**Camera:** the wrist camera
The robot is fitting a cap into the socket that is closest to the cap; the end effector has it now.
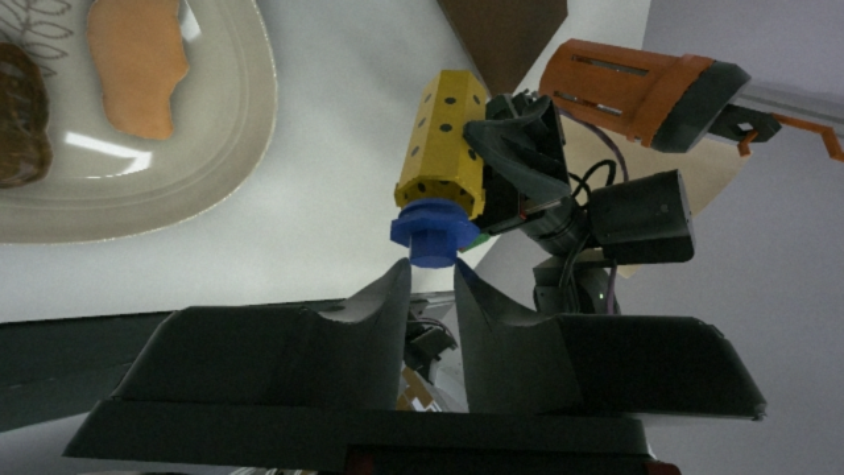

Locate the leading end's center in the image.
x=433, y=212

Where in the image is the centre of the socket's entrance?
x=438, y=204

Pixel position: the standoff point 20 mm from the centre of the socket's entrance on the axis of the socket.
x=433, y=234

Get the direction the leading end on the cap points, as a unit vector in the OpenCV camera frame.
[0.03, -0.93, 0.36]

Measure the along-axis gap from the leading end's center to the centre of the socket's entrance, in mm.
6 mm

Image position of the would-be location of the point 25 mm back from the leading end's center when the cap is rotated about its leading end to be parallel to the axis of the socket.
x=426, y=252

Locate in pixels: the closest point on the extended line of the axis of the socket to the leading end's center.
x=436, y=213

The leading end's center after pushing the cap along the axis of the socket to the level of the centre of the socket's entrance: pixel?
x=434, y=204

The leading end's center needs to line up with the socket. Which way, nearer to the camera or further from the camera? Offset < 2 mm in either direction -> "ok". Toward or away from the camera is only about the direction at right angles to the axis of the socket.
ok

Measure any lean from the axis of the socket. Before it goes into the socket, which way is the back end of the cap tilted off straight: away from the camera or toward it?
The back end is tilted 9° away from the camera.

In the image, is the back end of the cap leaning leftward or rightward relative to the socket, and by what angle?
Rightward, 7°
